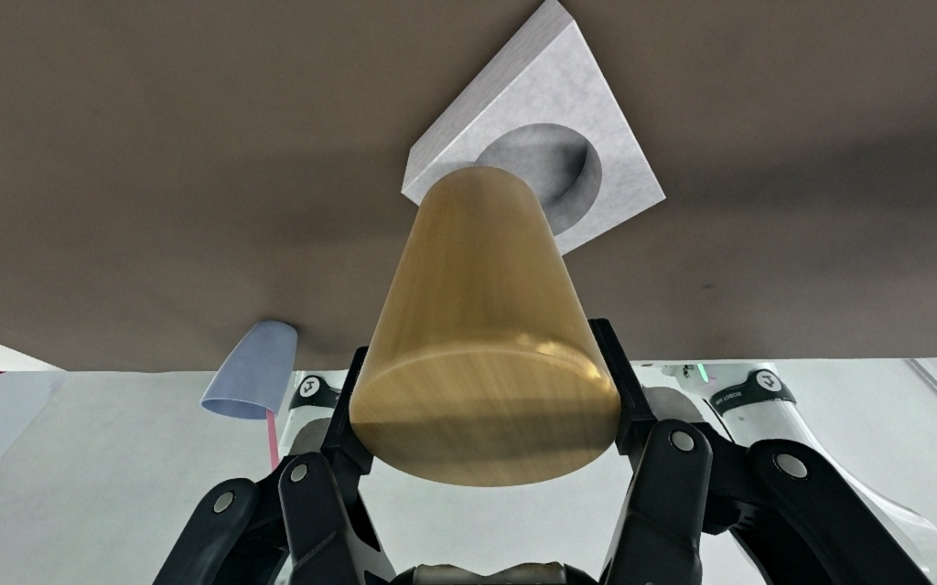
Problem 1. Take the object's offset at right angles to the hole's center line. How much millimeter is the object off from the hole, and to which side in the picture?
35.8 mm to the left

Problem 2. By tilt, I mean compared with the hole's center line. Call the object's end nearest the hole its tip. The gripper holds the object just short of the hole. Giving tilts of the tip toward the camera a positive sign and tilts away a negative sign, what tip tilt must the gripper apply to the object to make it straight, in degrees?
+14°

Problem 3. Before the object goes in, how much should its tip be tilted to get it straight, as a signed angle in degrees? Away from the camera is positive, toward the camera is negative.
-14°

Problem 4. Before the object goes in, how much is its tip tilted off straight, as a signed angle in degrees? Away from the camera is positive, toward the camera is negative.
+14°

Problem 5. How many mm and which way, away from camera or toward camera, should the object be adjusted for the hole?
5.4 mm toward the camera.

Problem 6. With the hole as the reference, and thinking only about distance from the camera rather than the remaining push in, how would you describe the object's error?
Further from the camera than the target
